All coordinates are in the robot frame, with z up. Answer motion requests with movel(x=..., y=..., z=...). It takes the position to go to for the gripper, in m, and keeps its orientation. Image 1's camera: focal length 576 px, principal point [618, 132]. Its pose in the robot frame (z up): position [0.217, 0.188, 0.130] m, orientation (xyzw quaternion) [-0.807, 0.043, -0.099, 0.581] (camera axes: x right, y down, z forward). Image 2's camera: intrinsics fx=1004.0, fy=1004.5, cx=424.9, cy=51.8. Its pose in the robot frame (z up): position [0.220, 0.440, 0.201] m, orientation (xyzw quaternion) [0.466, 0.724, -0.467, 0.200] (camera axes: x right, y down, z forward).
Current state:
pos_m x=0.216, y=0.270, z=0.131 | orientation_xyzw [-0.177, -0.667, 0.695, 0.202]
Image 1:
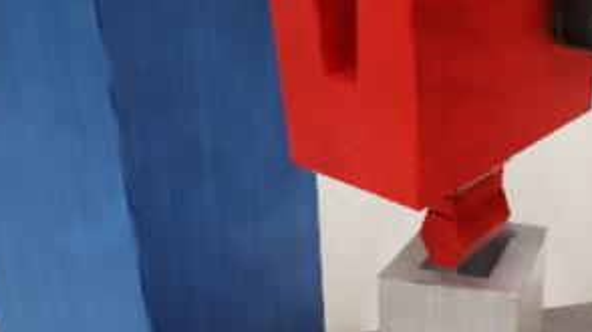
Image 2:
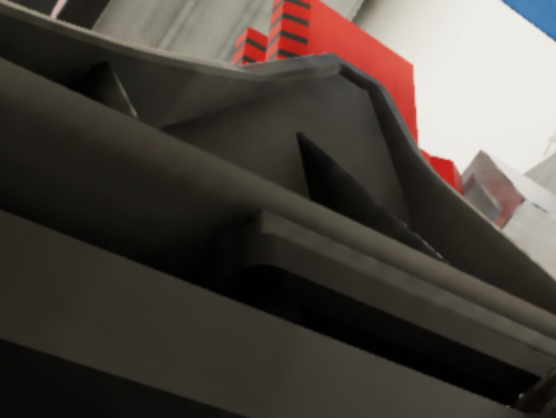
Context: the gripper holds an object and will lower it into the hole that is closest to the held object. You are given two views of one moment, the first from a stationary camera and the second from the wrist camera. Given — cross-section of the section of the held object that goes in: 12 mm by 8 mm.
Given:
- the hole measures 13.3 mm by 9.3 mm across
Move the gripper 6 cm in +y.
movel(x=0.216, y=0.330, z=0.131)
